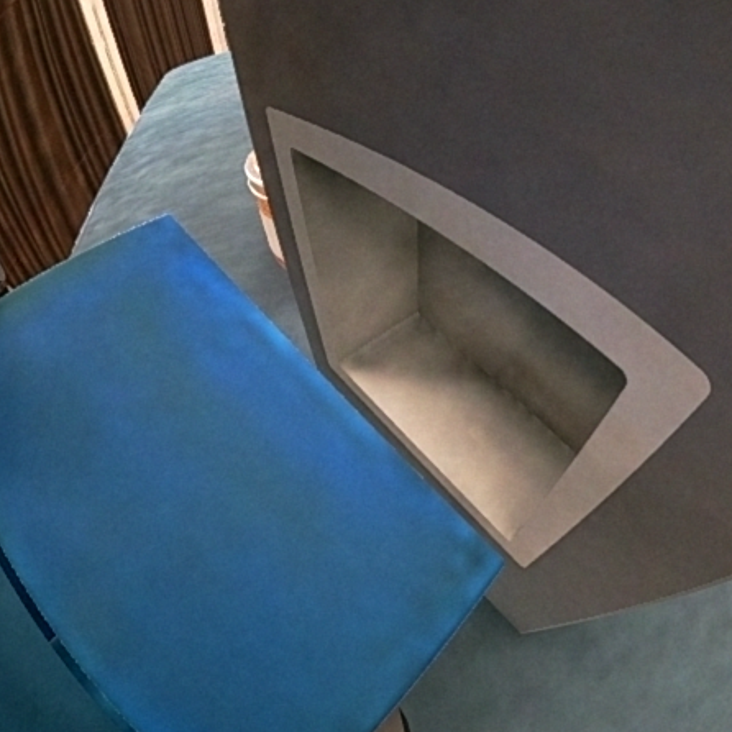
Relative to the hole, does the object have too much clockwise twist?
Yes.

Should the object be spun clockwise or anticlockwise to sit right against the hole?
anticlockwise

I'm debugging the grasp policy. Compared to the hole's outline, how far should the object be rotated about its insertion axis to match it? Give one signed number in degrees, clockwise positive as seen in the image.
-16°

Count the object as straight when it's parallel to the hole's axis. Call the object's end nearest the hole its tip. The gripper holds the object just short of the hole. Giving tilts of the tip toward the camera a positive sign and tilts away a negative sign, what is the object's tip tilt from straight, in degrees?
-18°

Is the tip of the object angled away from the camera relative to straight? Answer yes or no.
yes
